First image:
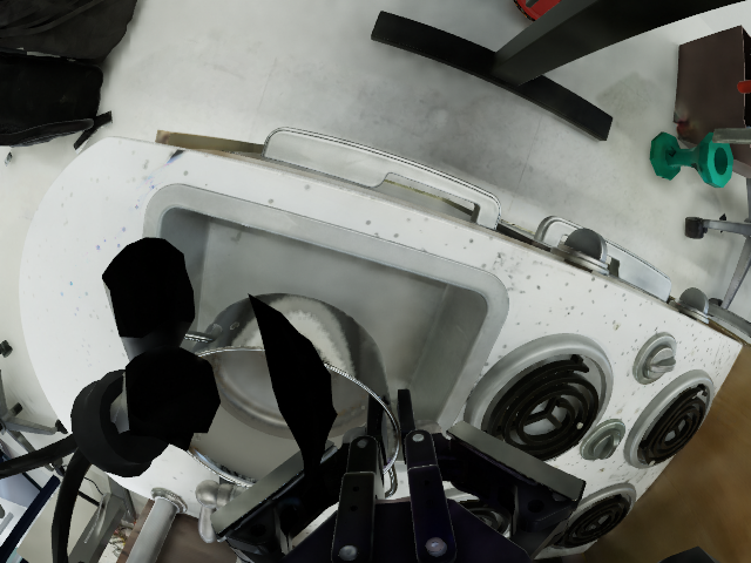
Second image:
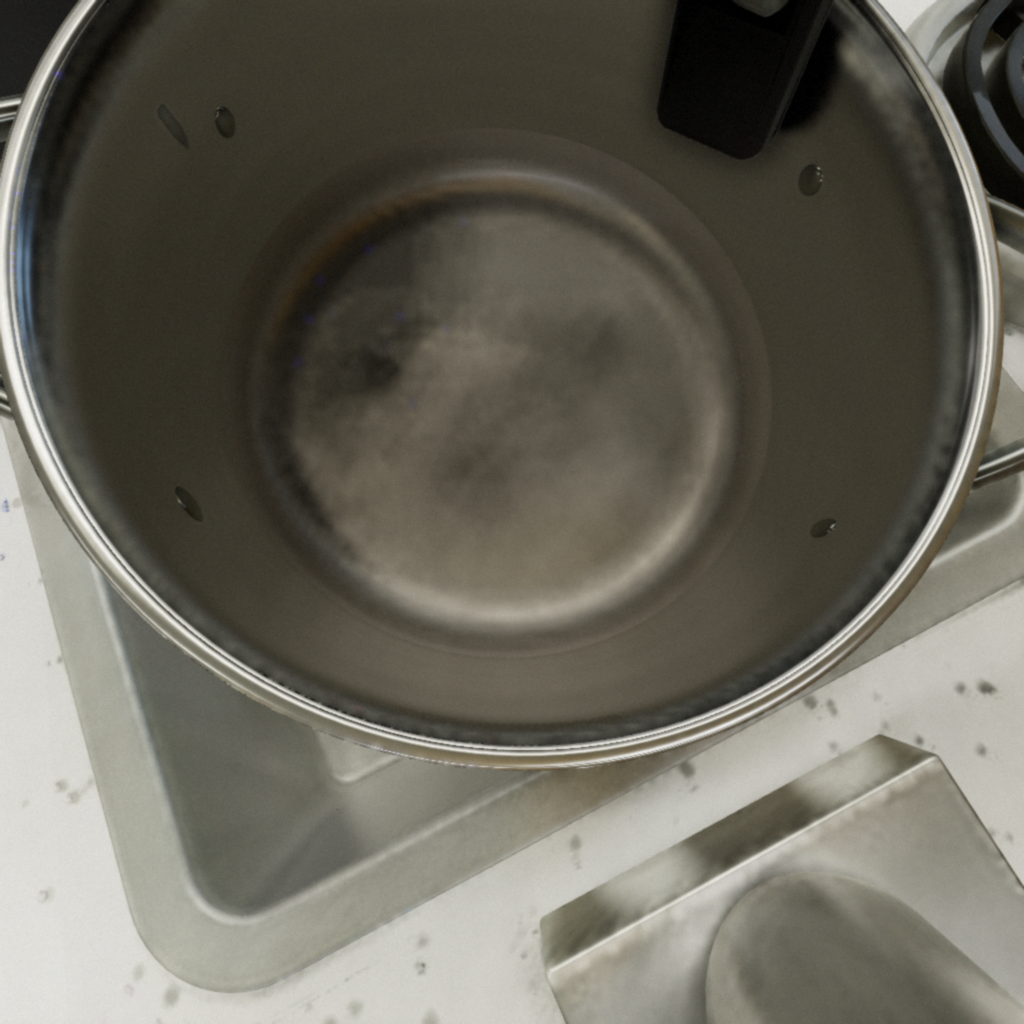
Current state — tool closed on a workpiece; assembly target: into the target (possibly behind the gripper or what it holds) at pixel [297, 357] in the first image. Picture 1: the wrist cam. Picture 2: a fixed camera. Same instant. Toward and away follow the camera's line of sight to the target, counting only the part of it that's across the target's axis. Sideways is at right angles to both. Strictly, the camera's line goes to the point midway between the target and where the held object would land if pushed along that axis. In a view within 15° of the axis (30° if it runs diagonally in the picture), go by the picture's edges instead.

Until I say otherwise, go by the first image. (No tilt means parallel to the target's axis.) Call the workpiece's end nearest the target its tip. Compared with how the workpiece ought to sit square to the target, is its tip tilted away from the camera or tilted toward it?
Toward it
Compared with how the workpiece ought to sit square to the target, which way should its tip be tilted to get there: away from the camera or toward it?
Away from the camera
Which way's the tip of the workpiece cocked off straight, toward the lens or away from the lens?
Toward
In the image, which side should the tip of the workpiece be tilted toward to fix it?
Right
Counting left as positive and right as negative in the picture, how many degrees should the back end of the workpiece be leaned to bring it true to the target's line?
3.8°
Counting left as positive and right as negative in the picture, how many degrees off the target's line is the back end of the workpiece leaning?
-3.8°
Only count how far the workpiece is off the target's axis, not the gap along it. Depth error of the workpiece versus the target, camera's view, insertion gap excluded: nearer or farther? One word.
nearer
